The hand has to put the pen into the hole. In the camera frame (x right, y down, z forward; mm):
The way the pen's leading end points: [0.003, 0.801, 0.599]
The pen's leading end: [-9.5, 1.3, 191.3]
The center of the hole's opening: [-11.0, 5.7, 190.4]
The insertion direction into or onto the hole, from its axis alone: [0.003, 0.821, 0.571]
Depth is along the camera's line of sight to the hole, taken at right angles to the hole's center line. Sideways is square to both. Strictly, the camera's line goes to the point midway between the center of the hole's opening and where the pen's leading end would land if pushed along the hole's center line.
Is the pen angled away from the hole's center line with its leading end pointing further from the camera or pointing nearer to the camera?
further

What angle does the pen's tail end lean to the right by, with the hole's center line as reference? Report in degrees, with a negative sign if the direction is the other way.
0

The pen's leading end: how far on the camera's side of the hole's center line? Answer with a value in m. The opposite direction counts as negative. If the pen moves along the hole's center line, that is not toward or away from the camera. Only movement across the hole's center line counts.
-0.003

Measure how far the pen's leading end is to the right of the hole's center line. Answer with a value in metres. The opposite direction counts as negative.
0.002
